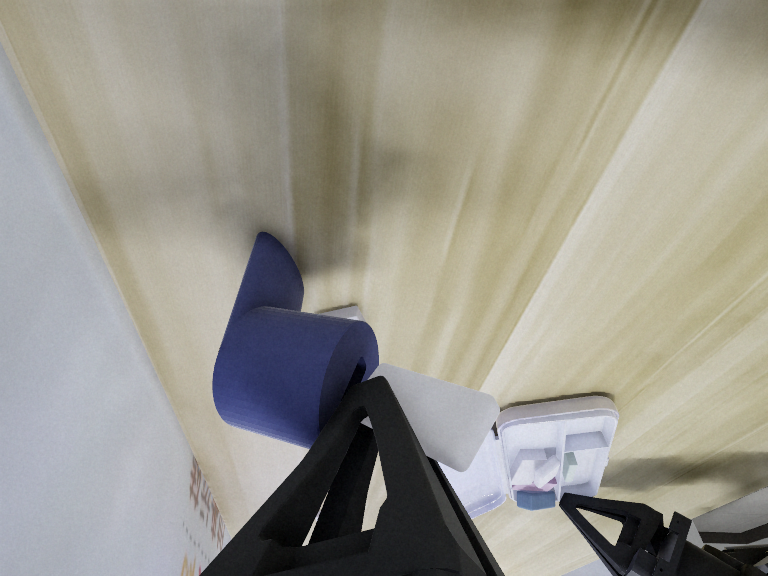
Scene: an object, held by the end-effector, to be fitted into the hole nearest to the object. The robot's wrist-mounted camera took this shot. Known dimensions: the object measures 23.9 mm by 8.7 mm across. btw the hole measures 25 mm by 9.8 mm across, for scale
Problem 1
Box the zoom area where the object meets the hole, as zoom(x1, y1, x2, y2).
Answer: zoom(270, 260, 530, 520)
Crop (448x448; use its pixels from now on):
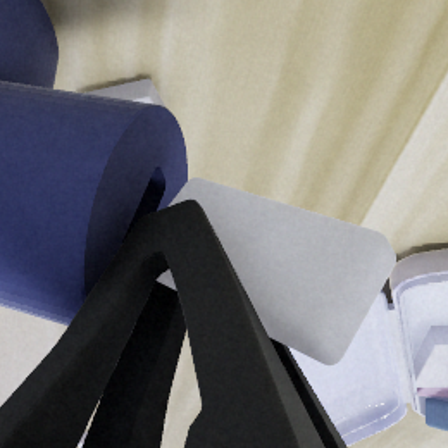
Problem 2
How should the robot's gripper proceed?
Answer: Tilt the object's back end 6 deg up in the image and 26 deg away from the camera, pivoting on its leading end. Then guide it straight in.
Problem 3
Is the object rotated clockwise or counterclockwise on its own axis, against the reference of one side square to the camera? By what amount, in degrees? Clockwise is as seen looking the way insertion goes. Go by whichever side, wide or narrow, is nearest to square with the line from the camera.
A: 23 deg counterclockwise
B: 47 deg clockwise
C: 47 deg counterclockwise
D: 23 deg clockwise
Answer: D
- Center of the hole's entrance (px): [143, 218]
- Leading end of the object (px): [168, 223]
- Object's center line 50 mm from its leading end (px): [352, 295]
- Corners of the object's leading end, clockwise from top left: [190, 172], [206, 195], [145, 276], [125, 254]
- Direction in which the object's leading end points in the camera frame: [-0.66, -0.06, 0.75]
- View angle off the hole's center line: 66 deg
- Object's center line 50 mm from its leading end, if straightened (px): [398, 273]
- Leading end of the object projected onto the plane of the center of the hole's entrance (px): [142, 217]
